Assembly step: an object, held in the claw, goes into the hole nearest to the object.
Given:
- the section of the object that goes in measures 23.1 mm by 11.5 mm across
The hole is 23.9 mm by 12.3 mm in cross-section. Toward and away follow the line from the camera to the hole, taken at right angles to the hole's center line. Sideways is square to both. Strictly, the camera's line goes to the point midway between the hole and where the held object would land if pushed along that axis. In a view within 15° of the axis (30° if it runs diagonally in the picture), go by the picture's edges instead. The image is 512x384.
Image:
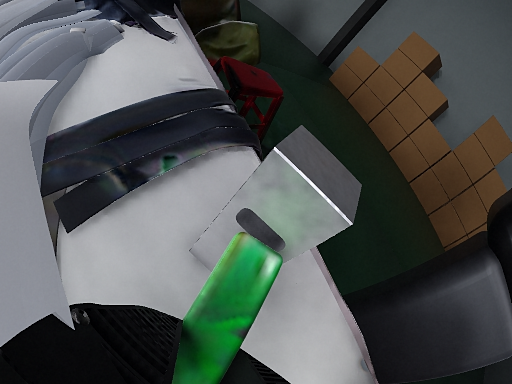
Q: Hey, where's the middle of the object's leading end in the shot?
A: (260, 244)
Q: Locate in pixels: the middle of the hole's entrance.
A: (260, 231)
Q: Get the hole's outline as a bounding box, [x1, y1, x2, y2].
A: [235, 208, 285, 252]
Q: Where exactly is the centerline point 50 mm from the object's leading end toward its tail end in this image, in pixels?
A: (198, 351)
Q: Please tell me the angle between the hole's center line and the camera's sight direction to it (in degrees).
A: 50°
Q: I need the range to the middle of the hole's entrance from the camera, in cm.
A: 9.6 cm
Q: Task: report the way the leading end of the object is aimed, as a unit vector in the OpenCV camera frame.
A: [0.45, -0.69, 0.56]
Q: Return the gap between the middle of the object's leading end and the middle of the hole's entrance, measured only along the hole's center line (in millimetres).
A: 2.2 mm
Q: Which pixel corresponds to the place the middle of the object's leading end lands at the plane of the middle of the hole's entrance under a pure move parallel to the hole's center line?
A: (263, 241)
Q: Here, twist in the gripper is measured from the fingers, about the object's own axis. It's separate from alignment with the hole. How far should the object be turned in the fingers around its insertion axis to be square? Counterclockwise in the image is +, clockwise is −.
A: -7°
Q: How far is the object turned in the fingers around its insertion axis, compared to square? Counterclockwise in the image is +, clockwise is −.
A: 7°
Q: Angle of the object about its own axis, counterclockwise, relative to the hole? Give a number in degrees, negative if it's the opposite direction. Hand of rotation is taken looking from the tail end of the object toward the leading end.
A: 6
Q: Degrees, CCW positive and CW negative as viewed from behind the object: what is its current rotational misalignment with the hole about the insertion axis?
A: 6°
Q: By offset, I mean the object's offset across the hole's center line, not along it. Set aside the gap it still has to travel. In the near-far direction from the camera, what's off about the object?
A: It's too far from the camera.
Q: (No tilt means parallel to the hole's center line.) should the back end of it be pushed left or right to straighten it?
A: left
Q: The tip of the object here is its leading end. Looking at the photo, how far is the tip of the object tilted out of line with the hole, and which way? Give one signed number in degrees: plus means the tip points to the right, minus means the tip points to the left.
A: -6°
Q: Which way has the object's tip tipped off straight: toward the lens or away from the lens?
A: Toward the lens, by 14°.
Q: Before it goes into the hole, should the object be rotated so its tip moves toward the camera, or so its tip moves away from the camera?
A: It should be rotated so its tip moves away from the camera.
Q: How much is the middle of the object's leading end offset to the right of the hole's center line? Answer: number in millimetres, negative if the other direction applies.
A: 3.5
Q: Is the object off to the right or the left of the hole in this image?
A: The right
